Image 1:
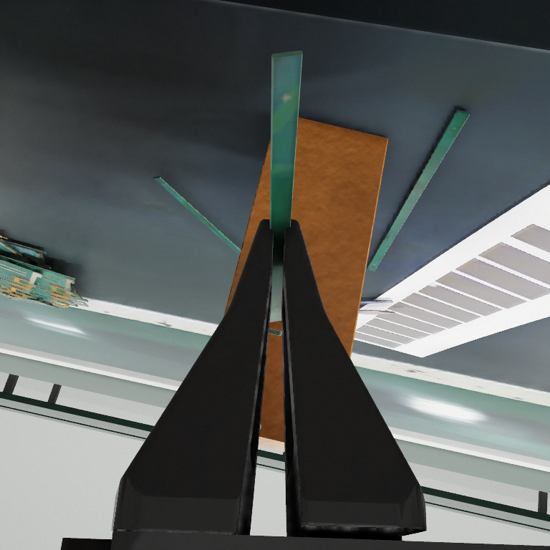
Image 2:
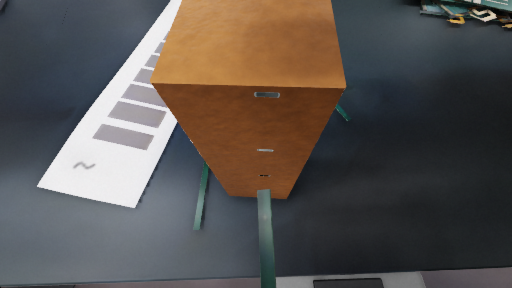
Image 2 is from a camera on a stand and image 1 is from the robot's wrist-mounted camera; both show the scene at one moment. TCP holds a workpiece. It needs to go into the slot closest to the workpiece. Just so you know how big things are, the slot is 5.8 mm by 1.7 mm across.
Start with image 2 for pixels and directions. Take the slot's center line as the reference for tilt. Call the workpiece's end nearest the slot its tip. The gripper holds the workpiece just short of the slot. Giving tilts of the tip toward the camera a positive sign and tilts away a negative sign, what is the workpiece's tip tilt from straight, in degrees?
+7.0°

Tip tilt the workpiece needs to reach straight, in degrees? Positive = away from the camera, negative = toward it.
+7.0°

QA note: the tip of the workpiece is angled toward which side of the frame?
Left

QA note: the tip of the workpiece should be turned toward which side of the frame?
Right
